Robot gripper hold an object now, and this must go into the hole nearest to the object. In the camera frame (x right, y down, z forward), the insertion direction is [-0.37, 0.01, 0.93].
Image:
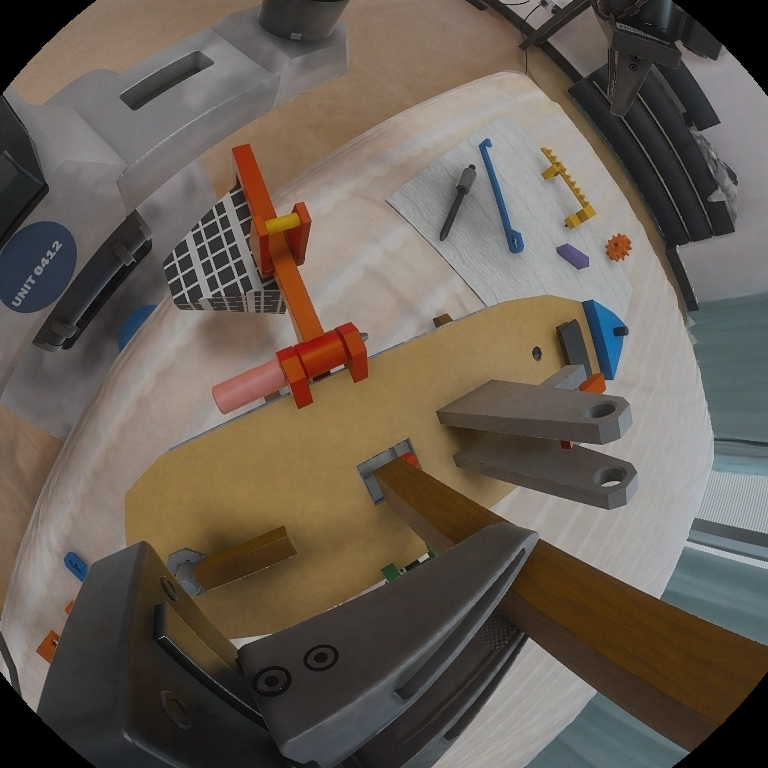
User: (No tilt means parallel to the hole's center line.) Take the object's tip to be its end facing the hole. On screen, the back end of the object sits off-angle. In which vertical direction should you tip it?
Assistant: Up

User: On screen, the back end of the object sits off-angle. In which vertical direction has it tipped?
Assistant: Down

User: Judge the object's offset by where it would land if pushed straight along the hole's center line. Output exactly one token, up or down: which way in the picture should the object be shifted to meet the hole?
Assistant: up

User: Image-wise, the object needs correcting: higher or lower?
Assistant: Higher

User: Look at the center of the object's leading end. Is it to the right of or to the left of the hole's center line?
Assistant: right

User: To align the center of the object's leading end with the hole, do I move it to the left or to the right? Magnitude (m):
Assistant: 0.0020 m left

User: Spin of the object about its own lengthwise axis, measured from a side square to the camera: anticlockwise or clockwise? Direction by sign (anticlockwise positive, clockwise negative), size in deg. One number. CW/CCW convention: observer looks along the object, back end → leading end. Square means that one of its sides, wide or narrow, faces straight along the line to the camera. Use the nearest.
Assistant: -25

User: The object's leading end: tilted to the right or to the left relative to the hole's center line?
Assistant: right

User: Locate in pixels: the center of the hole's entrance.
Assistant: (392, 472)

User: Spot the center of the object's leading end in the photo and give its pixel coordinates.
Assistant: (397, 477)

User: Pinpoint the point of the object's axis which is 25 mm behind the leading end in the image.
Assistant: (418, 493)

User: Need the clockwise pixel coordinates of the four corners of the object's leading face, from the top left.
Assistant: (371, 470), (408, 450), (422, 483), (387, 504)

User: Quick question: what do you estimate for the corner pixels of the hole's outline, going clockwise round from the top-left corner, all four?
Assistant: (356, 466), (409, 437), (424, 476), (375, 505)

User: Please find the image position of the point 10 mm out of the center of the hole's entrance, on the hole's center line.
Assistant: (400, 476)

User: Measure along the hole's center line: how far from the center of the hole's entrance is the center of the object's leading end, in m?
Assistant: 0.0027 m

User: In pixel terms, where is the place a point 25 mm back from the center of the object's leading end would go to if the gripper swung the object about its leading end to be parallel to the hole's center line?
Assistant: (420, 491)

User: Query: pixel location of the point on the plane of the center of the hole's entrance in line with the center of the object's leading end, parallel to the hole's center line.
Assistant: (395, 476)
